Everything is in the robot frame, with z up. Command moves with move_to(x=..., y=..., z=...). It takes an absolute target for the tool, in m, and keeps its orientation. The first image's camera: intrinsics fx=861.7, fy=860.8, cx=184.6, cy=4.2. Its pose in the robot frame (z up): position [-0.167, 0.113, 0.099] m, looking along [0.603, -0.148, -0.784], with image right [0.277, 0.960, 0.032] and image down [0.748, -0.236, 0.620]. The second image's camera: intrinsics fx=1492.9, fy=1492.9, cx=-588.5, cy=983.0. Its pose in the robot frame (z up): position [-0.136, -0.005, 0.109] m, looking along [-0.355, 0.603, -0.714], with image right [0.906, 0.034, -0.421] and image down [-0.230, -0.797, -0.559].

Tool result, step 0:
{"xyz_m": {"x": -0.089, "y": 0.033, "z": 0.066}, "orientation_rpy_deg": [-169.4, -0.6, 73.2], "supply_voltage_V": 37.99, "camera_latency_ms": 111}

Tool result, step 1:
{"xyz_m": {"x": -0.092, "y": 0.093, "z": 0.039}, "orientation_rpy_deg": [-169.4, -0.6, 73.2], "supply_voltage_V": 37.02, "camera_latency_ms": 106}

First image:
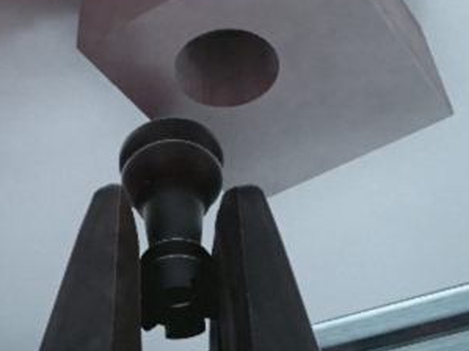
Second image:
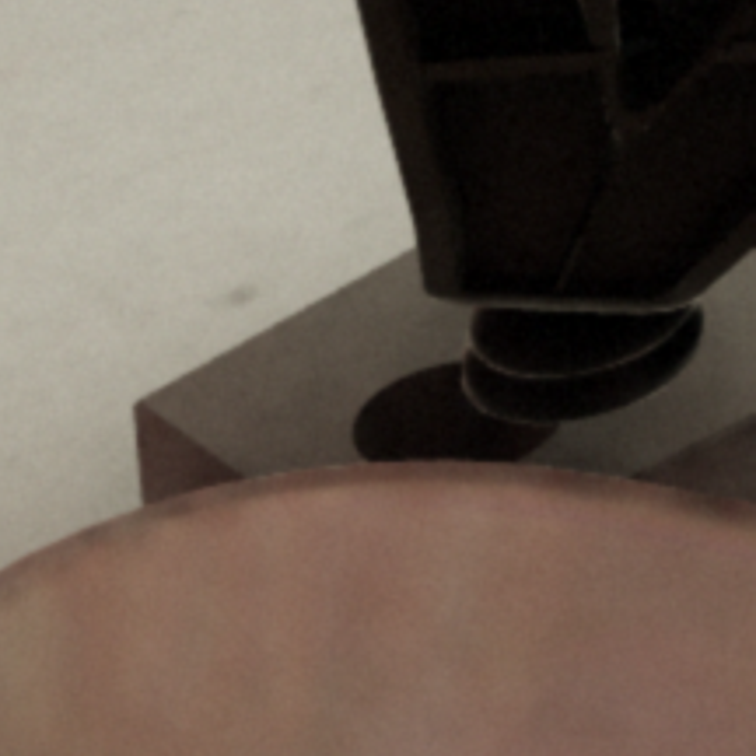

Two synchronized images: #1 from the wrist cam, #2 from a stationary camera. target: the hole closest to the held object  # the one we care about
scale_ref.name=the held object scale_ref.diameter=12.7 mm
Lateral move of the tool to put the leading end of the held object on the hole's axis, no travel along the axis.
move_to(x=-0.096, y=0.102, z=0.039)

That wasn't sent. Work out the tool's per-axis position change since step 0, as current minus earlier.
{"x": -0.003, "y": 0.060, "z": -0.027}

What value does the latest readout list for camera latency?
106 ms
